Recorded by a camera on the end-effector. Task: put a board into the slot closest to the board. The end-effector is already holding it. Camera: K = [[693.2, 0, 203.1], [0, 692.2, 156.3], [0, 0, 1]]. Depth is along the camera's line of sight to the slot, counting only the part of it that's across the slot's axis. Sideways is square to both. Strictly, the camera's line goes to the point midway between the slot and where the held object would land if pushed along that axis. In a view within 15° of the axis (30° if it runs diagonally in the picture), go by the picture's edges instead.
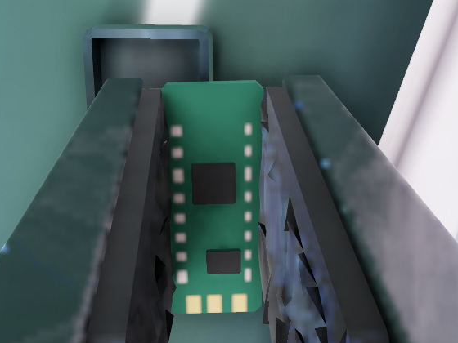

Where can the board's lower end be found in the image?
(213, 201)

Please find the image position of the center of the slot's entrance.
(149, 162)

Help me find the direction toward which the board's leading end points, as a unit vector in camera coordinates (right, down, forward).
[-0.01, -0.38, 0.93]

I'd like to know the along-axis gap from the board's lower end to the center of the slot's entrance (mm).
6.8

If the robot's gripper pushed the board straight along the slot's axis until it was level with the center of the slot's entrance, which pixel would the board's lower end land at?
(220, 180)

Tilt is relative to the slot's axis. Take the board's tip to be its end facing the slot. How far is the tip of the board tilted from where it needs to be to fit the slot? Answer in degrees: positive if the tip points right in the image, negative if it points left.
-10°

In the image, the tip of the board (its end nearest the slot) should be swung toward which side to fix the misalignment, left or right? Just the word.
right
